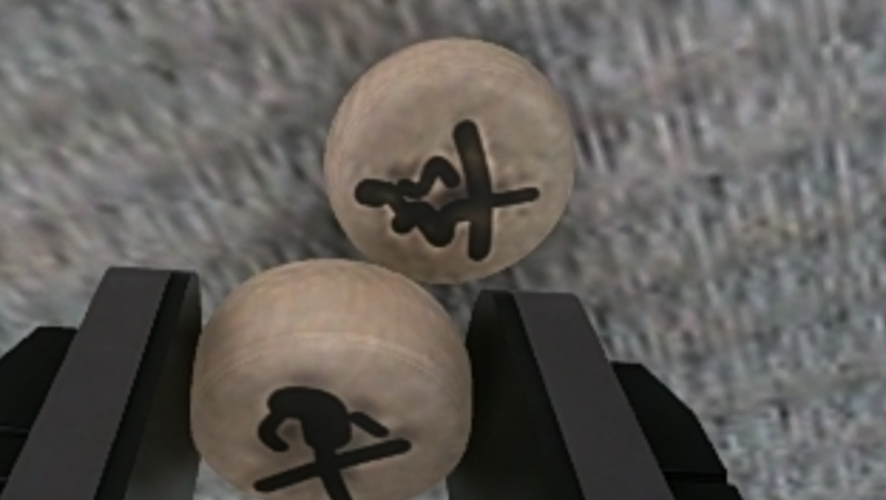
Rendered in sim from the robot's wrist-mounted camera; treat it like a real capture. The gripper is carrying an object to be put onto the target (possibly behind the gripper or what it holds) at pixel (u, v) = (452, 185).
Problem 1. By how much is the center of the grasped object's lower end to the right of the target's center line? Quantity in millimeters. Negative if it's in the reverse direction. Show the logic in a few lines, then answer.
Leading end at [329, 349], target at [452, 185]
Gap along the axis ≈ 11.1 mm
Pushed straight on, it lands at [330, 287]
Its miss has a component of 132.9 px to the left
Scale that way ≈ 9.83 px/mm
Offset = 132.9 / 9.83 = 13.5 mm
=> -13.5
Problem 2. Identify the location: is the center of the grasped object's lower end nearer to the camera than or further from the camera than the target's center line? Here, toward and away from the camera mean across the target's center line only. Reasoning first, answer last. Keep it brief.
Leading end at [329, 349], target at [452, 185]
Gap along the axis ≈ 11.1 mm
Pushed straight on, it lands at [330, 287]
Its miss has a component of 85.6 px further from the camera
Scale that way ≈ 8.59 px/mm
Offset = 85.6 / 8.59 = 10.0 mm
=> Further
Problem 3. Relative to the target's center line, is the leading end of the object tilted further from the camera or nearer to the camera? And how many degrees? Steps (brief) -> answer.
Leading end at [329, 349]
10 mm back along its center line: [328, 435]
If it were straight, that would be at [328, 421]
The difference has a component of 15.5 px further from the camera
At about 9.13 px/mm, that's 15.5 / 9.13 = 1.7 mm
Its tail end leans asin(1.7 / 10) = 10° that way, so its leading end points nearer to the camera
=> 10° nearer
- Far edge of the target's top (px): [459, 288]
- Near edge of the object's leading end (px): [307, 251]
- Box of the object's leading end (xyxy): [204, 251, 458, 428]
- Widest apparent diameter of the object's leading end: 254 px
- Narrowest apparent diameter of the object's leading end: 176 px
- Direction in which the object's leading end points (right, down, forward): [0.06, -0.65, 0.75]
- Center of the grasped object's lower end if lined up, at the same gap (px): [469, 238]
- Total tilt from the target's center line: 10°
